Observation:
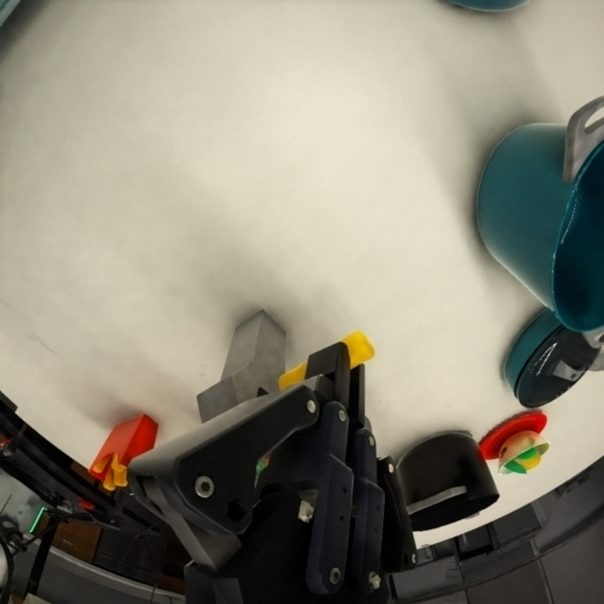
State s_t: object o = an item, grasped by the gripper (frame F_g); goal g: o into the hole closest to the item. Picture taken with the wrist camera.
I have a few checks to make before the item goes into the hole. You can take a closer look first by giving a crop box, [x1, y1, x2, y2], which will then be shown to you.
[220, 340, 320, 440]
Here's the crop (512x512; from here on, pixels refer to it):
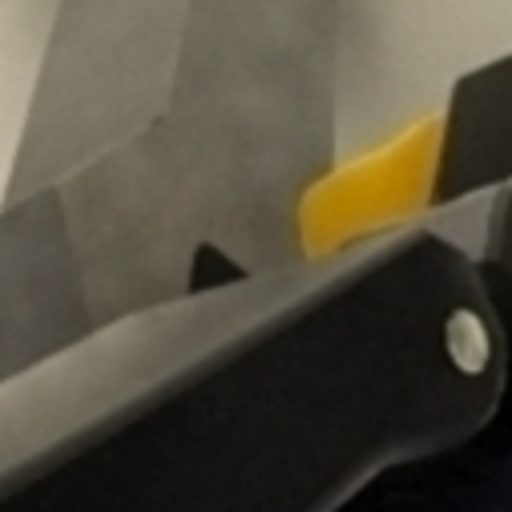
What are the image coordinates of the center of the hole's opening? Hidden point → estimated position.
(237, 330)
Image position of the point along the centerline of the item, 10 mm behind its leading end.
(402, 218)
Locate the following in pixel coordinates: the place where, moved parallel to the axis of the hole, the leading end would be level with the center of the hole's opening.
(272, 287)
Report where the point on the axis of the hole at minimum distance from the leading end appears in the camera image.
(292, 303)
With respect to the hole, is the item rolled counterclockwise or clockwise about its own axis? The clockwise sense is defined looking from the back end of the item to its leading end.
Counterclockwise
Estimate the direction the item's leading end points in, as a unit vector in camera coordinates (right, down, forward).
[-0.79, 0.54, 0.29]
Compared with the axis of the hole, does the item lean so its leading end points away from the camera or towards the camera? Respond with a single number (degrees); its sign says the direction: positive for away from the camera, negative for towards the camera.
-1
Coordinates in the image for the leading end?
(325, 260)
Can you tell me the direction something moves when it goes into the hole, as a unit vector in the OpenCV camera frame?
[-0.80, 0.52, 0.31]
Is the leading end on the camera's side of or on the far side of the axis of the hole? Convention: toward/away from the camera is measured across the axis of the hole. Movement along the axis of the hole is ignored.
Far side
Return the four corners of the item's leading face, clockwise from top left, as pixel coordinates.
(286, 201), (345, 232), (364, 318), (303, 290)
